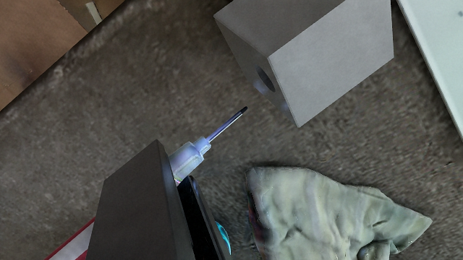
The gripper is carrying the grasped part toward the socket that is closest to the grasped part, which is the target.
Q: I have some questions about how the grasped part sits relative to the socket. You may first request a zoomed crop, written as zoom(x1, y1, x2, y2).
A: zoom(160, 50, 310, 200)
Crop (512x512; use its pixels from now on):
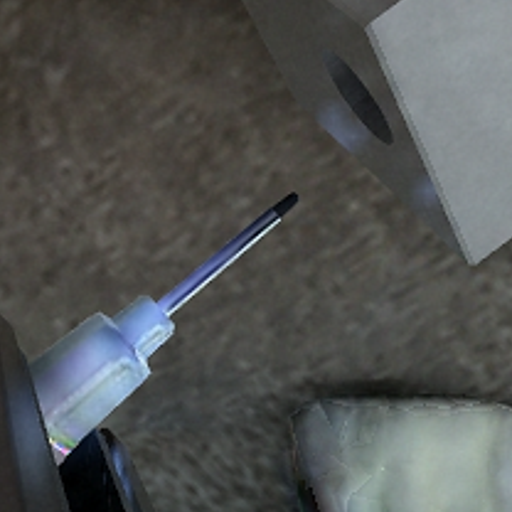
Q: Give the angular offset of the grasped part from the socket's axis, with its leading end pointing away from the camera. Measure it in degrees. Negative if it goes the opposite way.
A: 4
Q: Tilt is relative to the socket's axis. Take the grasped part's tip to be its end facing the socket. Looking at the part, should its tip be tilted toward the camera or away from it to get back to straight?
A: toward
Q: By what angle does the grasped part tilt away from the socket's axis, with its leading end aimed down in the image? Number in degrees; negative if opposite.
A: -4
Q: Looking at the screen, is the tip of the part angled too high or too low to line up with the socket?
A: Too high
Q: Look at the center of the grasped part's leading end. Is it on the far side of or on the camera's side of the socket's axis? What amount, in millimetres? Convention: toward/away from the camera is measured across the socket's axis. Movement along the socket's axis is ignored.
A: Far side, 0.3 mm
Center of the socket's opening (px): (357, 97)
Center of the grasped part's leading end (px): (297, 194)
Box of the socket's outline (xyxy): [322, 49, 392, 144]
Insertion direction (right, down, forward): [0.80, -0.59, 0.03]
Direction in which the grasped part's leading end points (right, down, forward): [0.76, -0.65, 0.09]
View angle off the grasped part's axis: 80°
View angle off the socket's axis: 78°
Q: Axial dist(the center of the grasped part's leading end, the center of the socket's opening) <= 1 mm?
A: No
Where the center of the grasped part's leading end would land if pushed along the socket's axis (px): (382, 132)
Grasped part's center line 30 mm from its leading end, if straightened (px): (70, 362)
